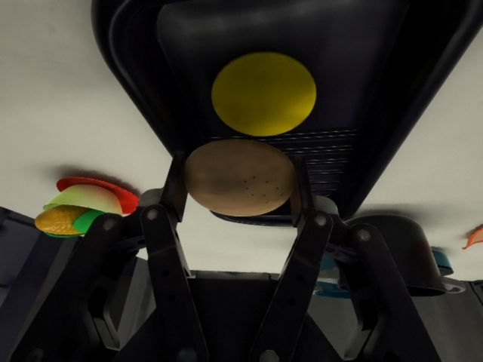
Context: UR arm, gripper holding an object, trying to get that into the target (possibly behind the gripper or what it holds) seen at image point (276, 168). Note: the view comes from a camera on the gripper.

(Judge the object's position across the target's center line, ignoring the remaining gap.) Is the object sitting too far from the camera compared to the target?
No

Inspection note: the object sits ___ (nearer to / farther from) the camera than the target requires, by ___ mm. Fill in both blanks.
Nearer to, 18.6 mm

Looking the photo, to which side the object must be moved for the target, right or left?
Right

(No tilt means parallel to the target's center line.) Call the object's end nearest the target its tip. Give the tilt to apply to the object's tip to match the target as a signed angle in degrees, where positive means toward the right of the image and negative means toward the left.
+1.6°

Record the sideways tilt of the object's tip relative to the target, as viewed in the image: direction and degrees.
Left, 1.6°
